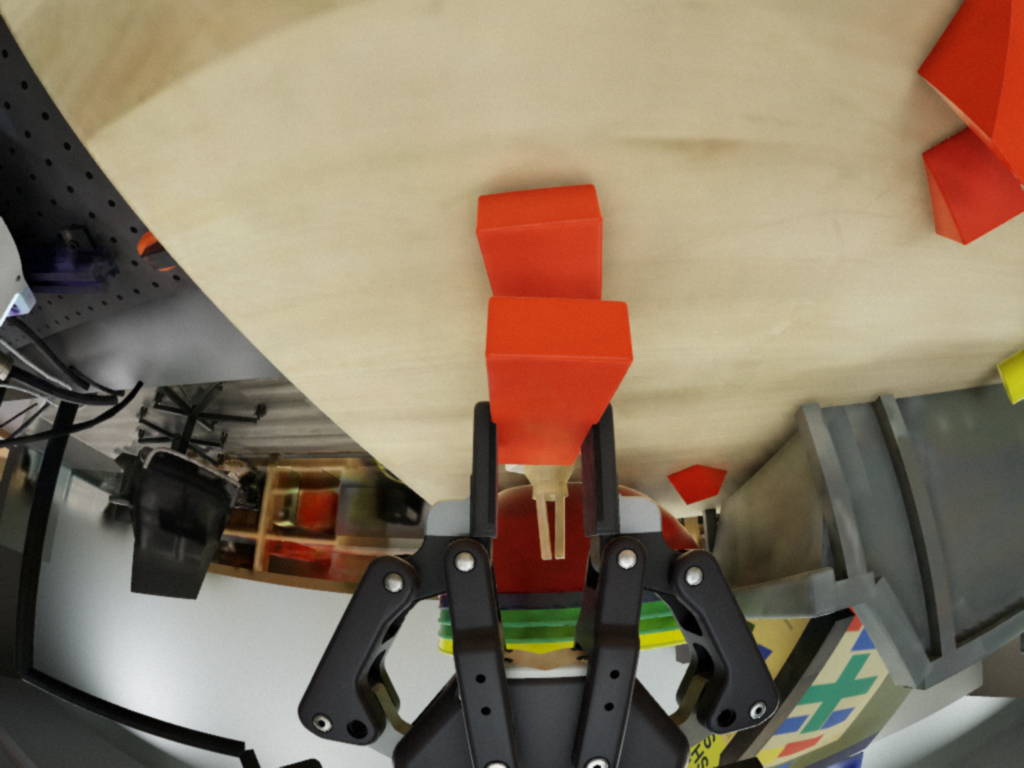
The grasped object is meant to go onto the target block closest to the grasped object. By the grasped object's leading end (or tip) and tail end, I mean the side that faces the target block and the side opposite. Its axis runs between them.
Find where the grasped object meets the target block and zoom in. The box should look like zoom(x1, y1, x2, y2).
zoom(300, 100, 700, 500)
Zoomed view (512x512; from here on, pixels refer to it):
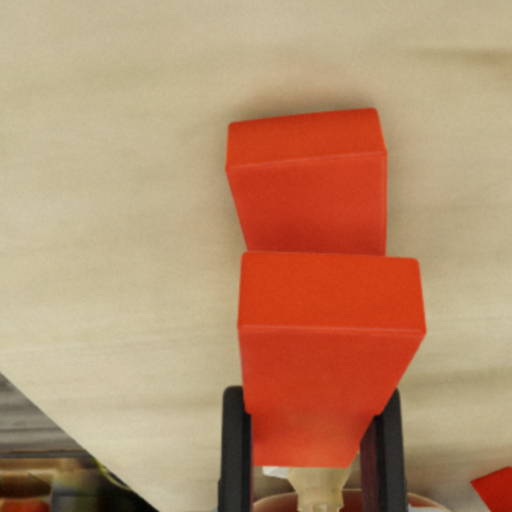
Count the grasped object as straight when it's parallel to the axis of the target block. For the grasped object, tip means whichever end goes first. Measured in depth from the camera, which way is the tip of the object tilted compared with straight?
Toward the camera
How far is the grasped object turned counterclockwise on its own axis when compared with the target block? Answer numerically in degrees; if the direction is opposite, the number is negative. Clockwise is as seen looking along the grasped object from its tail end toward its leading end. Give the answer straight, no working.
-8.9
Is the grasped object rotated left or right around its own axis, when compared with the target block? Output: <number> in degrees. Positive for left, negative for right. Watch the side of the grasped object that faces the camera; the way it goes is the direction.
-8.9
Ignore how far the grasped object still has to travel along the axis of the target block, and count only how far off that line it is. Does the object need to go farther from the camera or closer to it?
Closer to the camera, by 4.1 mm.
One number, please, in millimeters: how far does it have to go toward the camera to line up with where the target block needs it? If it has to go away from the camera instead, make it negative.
+4.1 mm
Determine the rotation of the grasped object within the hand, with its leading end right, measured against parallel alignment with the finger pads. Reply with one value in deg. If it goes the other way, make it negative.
1.4
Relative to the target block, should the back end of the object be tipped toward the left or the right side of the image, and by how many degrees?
Toward the right side, 2.5 degrees
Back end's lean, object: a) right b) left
b
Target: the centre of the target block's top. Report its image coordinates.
(323, 302)
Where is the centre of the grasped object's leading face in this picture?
(311, 361)
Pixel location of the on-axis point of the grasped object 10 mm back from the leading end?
(311, 402)
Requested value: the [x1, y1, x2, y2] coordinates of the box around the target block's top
[221, 151, 390, 390]
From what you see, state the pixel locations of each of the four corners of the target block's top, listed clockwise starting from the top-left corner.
(221, 167), (390, 151), (382, 382), (283, 390)
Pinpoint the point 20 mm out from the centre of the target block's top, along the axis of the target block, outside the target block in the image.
(328, 377)
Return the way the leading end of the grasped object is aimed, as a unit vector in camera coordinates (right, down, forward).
[0.02, -0.92, 0.40]
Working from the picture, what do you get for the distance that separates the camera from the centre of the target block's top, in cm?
13.6 cm
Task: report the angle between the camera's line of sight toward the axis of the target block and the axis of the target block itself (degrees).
55.0 degrees
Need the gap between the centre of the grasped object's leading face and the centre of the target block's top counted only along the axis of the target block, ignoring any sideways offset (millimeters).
13.5 mm
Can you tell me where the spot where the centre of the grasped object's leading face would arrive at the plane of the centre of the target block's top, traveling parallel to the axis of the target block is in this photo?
(309, 312)
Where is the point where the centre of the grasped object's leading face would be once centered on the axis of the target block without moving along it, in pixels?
(326, 351)
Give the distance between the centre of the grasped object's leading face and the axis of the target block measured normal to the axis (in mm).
5.4 mm
